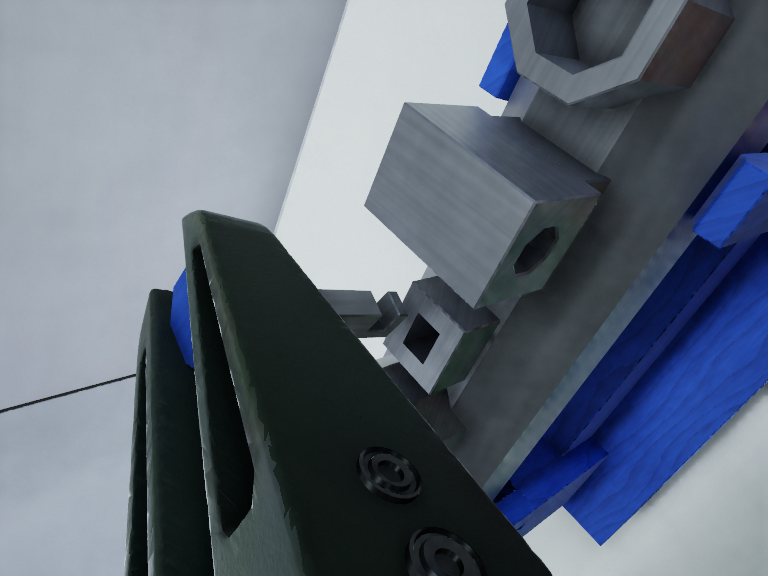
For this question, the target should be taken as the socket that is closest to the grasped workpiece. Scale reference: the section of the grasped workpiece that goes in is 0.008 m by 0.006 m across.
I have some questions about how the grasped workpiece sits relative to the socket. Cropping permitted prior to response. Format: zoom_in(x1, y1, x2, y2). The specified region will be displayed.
zoom_in(290, 190, 490, 390)
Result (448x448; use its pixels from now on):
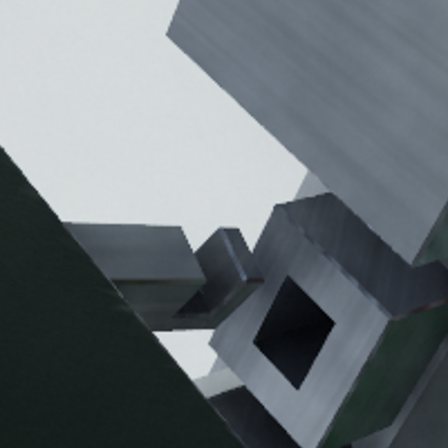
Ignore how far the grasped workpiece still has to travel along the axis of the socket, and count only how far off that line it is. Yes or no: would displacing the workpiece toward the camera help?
Yes
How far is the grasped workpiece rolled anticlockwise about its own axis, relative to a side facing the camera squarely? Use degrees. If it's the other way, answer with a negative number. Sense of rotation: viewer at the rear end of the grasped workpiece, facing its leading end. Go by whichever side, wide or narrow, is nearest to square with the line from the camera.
+34
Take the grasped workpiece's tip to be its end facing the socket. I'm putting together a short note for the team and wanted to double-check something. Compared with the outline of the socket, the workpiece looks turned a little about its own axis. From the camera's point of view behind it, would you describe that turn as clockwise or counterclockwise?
Clockwise
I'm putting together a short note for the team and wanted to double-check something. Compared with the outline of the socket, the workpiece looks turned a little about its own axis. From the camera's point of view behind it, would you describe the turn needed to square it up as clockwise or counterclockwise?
Counterclockwise
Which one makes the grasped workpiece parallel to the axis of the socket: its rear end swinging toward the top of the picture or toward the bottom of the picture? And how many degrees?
11° down
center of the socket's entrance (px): (292, 333)
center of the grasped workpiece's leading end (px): (227, 278)
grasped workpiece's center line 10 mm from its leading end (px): (141, 279)
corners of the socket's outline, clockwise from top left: (287, 273), (336, 322), (298, 392), (252, 342)
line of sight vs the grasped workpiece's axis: 47°
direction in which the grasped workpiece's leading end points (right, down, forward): [0.73, 0.03, 0.68]
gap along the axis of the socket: 5.0 mm
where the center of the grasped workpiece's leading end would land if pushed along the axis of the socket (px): (266, 267)
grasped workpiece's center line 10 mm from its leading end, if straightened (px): (144, 301)
